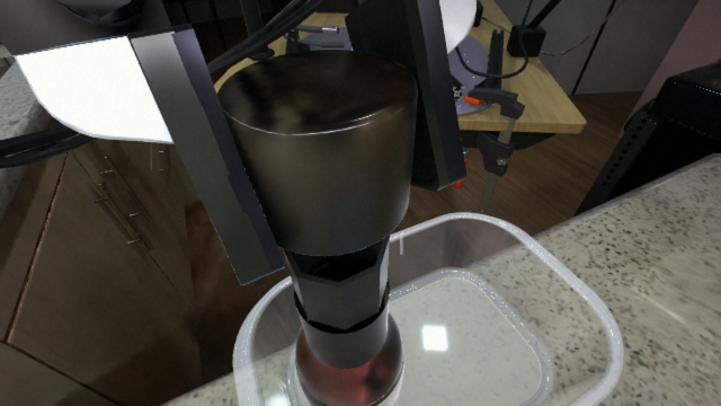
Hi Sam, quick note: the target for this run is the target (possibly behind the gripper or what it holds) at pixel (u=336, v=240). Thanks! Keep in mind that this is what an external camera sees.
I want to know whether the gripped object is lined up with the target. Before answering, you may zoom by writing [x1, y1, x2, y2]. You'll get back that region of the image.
[130, 6, 530, 406]
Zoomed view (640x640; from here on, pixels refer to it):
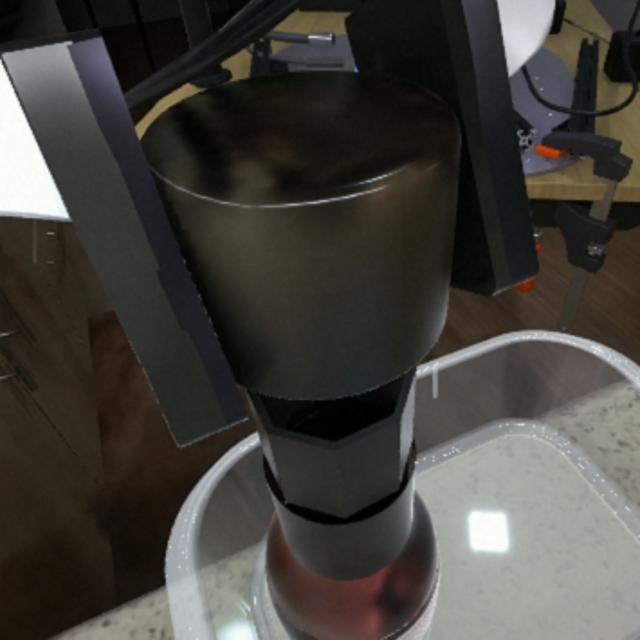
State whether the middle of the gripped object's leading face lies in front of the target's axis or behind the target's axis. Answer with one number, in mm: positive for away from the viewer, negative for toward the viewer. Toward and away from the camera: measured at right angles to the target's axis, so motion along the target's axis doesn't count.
-3.3
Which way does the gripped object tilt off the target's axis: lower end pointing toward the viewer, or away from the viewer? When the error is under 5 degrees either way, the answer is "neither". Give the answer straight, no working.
neither
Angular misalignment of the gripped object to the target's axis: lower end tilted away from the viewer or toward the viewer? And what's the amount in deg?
1 degree toward
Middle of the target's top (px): (330, 375)
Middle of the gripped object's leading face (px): (322, 303)
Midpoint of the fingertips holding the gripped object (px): (346, 338)
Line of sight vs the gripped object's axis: 50 degrees
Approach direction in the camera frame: [0.02, 0.73, 0.69]
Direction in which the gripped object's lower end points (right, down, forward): [0.04, 0.74, 0.67]
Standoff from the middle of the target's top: 19.2 mm
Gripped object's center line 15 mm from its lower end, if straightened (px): (311, 209)
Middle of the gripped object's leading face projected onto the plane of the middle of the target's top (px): (332, 390)
